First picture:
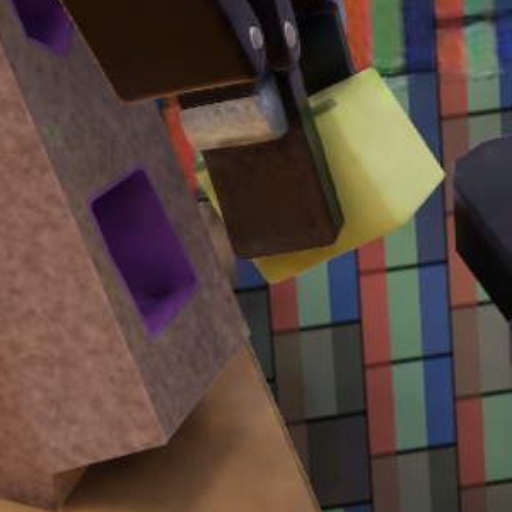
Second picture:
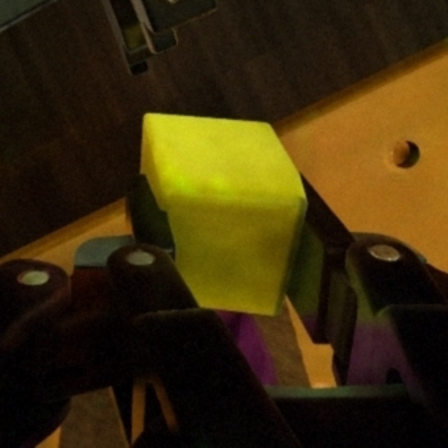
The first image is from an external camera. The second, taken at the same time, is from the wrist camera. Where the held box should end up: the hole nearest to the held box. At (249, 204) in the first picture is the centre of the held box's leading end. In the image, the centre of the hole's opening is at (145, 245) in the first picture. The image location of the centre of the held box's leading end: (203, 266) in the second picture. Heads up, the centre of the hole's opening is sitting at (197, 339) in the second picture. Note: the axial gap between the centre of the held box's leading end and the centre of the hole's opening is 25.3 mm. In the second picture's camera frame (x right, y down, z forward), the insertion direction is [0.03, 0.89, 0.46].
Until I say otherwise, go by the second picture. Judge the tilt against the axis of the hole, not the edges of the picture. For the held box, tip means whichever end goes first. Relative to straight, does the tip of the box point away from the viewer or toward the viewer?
away
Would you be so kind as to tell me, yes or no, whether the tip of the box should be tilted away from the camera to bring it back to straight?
No
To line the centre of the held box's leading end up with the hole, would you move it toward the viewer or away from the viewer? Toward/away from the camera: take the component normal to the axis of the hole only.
Away
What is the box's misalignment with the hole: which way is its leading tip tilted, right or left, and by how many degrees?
Left, 2.6 degrees
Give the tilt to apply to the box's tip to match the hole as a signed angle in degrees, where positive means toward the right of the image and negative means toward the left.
+2.6°
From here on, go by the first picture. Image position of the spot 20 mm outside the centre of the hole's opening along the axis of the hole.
(230, 219)
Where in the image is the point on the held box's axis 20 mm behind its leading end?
(331, 166)
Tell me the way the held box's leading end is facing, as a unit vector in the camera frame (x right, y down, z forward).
[-0.79, 0.39, 0.48]
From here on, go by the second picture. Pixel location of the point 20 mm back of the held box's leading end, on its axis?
(212, 203)
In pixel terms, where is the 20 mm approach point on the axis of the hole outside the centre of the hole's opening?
(202, 278)
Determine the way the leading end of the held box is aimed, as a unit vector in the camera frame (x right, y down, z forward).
[0.01, 0.82, 0.58]
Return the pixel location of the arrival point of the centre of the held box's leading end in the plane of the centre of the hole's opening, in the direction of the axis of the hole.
(197, 344)
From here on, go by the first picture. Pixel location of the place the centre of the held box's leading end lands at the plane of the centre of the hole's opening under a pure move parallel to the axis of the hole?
(142, 236)
